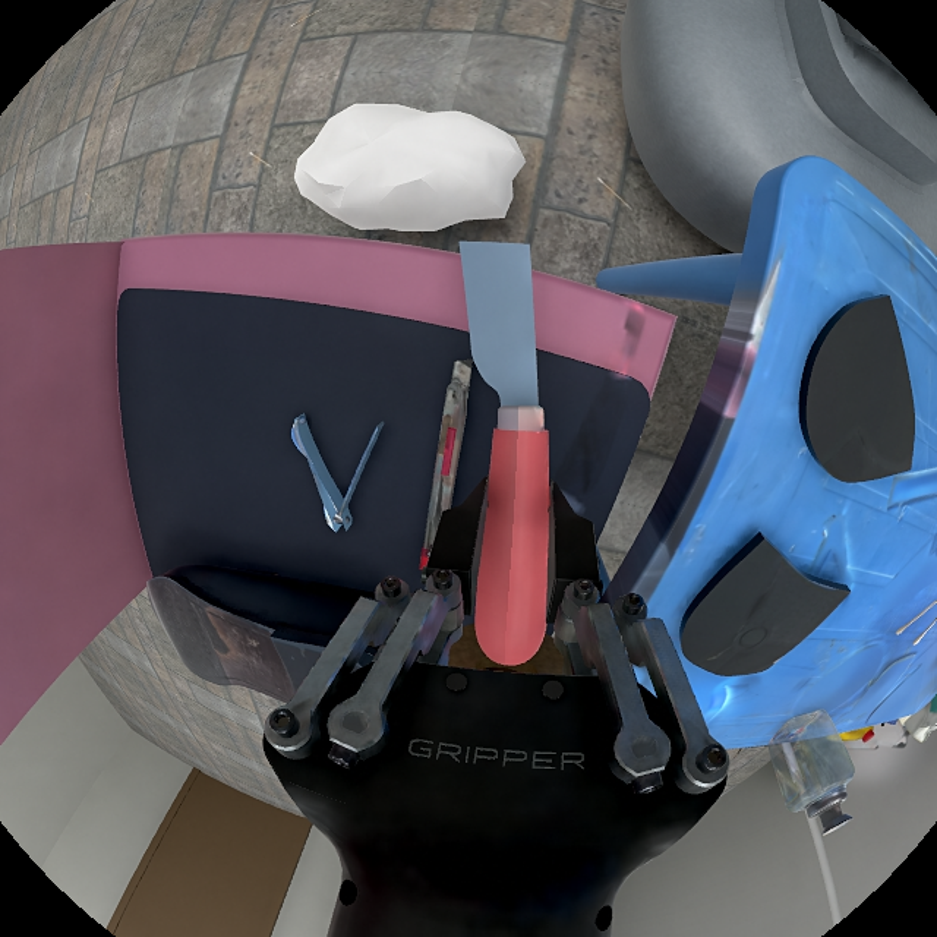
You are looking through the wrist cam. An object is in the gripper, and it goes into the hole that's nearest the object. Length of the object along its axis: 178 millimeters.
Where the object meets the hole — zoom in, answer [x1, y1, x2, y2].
[330, 440, 700, 810]
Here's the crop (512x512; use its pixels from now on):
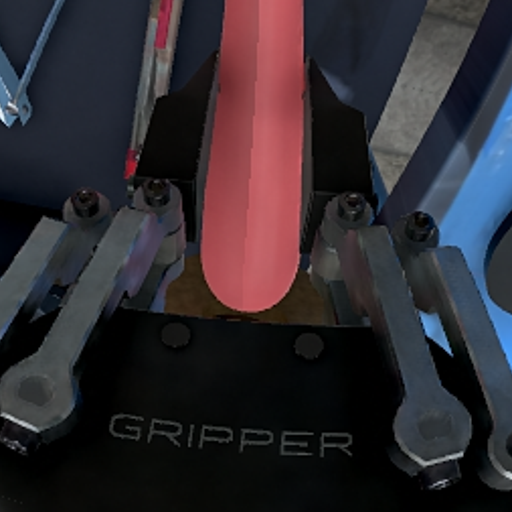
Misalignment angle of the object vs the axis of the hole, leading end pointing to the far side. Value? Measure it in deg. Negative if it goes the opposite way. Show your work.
If it were straight, the object would be seen about 41° from end-on
It's seen about 52° from end-on
Its back end leans 52 - 41 = 11° to the far side, so its leading end points to the near side
Answer: -11
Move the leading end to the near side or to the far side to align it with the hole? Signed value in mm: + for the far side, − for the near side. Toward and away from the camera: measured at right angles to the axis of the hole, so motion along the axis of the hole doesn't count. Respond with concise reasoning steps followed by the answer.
Leading end at [247, 301], hole at [246, 323]
Gap along the axis ≈ 9.5 mm
Pushed straight in, it lands at [242, 318]
Its miss has a component of 4.2 px to the far side
Scale that way ≈ 2.21 px/mm
Offset = 4.2 / 2.21 = 1.9 mm
Answer: -1.9
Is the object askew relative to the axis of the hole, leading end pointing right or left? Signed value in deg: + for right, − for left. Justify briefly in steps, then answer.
Leading end at [247, 301]
50 mm back along its center line: [252, 167]
If it were straight, that would be at [278, 188]
The difference has a component of 31.3 px left
At about 3.46 px/mm, that's 31.3 / 3.46 = 9.0 mm
Its back end leans asin(9.0 / 50) = 10° that way, so its leading end points right
Answer: 10
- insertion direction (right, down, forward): [-0.12, 0.91, 0.41]
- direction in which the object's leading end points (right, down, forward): [0.01, 0.98, 0.20]
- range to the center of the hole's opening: 19.9 cm
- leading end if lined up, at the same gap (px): [251, 306]
